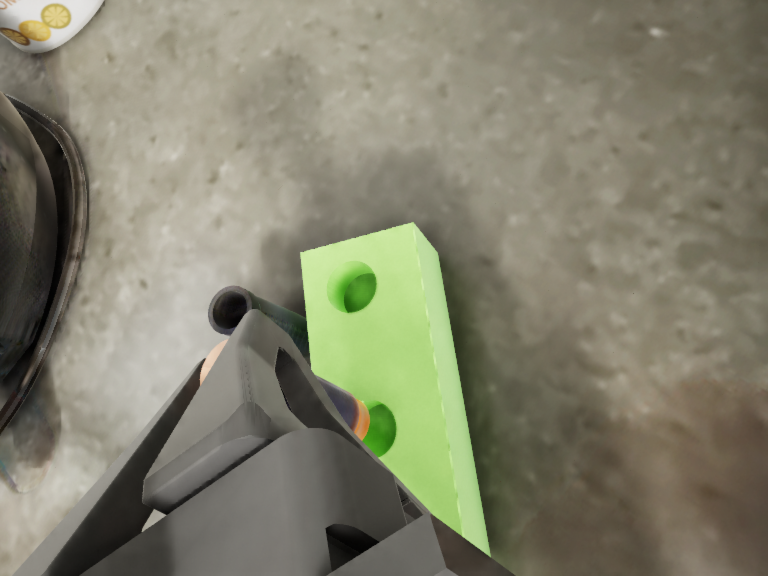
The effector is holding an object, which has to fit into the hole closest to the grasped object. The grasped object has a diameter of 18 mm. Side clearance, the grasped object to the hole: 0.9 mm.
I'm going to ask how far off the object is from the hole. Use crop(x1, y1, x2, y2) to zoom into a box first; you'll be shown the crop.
crop(270, 360, 430, 520)
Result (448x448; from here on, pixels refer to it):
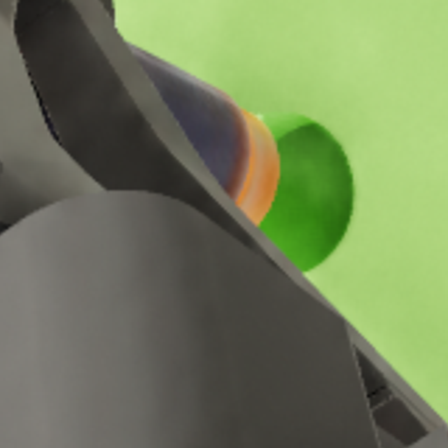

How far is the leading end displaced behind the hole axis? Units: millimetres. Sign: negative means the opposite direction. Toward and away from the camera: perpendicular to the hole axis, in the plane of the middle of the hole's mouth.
2

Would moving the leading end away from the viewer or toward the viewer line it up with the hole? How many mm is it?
toward, 2 mm

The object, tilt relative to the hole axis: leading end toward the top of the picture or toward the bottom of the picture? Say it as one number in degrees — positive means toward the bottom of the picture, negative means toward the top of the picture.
9

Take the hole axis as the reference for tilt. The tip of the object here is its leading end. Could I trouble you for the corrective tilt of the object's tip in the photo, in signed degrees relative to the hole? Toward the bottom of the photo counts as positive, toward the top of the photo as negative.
-9°

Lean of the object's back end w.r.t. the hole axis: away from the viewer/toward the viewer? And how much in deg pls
away, 12 degrees
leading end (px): [219, 178]
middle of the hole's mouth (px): [276, 194]
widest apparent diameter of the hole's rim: 168 px
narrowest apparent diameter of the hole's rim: 152 px
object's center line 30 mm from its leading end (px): [60, 108]
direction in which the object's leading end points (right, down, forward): [0.49, 0.41, 0.77]
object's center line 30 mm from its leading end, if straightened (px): [101, 163]
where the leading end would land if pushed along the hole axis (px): [260, 184]
